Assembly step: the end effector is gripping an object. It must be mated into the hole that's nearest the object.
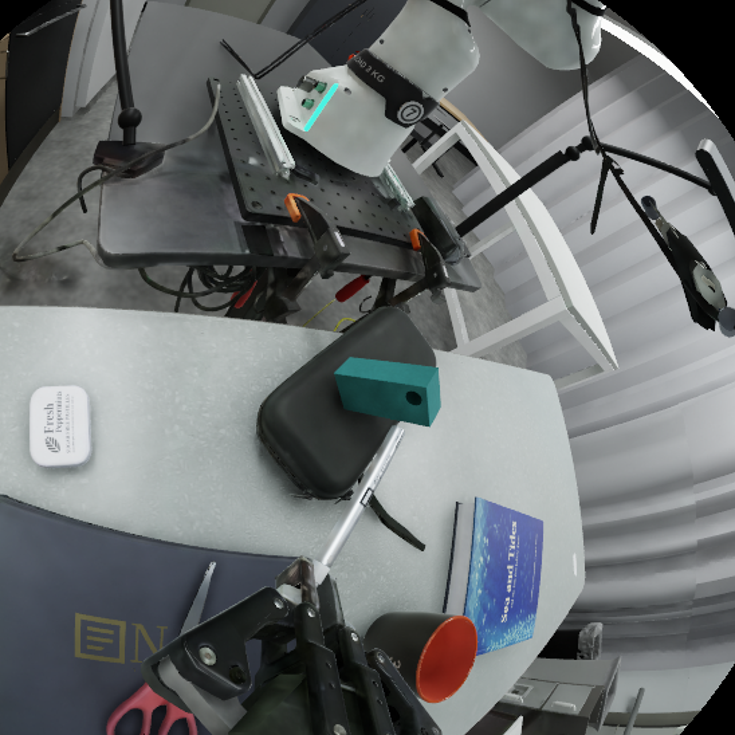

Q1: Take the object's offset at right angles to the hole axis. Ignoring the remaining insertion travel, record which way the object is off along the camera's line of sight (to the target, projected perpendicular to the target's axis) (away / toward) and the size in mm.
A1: Away, 7.4 mm
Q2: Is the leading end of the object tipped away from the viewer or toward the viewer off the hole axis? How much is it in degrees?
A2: 8° toward
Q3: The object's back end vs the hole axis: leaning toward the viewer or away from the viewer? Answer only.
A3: Away
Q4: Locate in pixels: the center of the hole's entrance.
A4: [413, 398]
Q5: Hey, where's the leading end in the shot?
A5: [398, 430]
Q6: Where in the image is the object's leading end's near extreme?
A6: [400, 426]
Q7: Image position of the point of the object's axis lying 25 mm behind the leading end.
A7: [382, 460]
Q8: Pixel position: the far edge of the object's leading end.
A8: [395, 433]
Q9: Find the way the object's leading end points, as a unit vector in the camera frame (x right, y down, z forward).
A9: [0.51, -0.71, 0.49]
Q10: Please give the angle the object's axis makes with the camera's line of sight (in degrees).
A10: 58
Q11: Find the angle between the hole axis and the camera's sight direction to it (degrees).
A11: 44
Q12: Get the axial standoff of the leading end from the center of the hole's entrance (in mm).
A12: 25.3
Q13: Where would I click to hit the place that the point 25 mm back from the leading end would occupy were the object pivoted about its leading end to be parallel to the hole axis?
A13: [380, 456]
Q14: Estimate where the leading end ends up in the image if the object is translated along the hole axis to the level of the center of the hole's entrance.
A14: [413, 407]
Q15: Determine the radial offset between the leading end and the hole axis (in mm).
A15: 8.0
